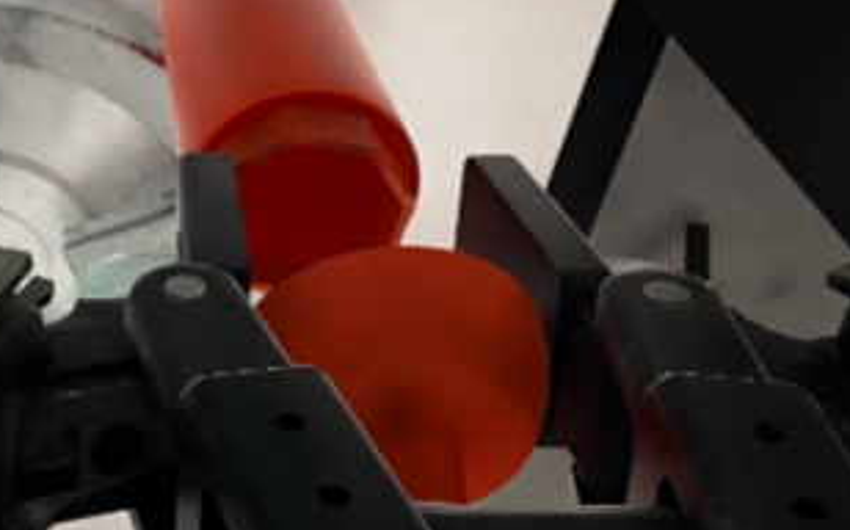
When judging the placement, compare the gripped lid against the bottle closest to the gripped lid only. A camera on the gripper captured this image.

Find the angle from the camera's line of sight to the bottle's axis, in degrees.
36
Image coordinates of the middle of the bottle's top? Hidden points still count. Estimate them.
(308, 221)
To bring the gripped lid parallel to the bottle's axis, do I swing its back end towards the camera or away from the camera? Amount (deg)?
8° towards
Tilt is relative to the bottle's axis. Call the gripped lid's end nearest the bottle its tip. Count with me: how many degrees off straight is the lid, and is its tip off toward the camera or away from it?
8 degrees, toward the camera.
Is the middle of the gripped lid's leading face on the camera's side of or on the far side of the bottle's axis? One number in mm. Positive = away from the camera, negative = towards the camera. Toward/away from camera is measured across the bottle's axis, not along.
-5.1
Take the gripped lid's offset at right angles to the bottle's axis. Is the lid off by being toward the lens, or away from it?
Toward the lens, 5.1 mm.
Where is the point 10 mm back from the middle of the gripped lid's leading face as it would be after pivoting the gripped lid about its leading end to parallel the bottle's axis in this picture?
(398, 418)
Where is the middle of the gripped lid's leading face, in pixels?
(382, 354)
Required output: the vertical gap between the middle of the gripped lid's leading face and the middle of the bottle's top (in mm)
34.6
